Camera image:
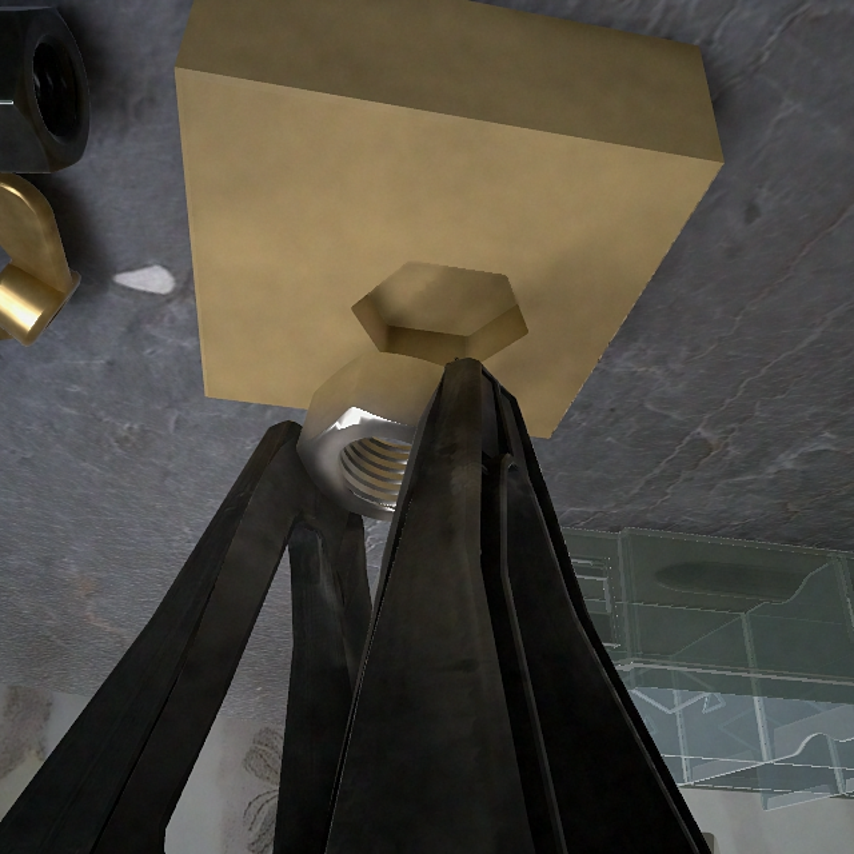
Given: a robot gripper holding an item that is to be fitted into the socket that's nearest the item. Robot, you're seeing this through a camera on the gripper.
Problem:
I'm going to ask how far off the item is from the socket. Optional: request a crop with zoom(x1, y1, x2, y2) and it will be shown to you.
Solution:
zoom(120, 90, 620, 590)
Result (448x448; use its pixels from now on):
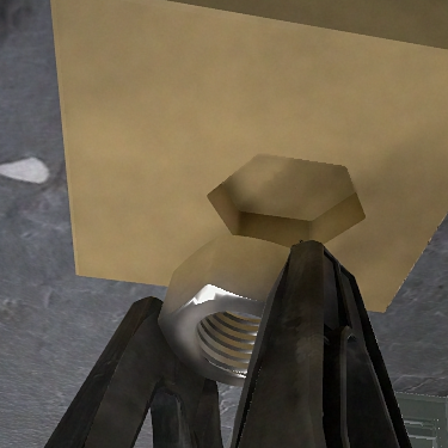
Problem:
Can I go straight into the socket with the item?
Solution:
Not yet. Tilt the item's back end 7° right and 10° to the far side, pivoting on its leading end. Shift the item 6 mm right and 3 mm to the far side. Then guide it straight in.
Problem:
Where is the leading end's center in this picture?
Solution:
(252, 286)
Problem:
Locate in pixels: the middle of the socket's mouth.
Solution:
(287, 206)
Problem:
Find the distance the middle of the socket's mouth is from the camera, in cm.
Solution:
13.8 cm
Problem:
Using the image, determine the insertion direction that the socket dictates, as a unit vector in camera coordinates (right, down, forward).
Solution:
[0.03, -0.86, 0.51]
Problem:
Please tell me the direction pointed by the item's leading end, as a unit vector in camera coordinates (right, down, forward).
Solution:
[0.15, -0.75, 0.64]
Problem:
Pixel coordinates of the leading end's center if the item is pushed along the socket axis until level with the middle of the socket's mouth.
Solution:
(257, 194)
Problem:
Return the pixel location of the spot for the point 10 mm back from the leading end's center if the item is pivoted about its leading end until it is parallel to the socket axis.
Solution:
(249, 338)
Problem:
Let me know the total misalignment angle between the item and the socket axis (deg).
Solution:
12°
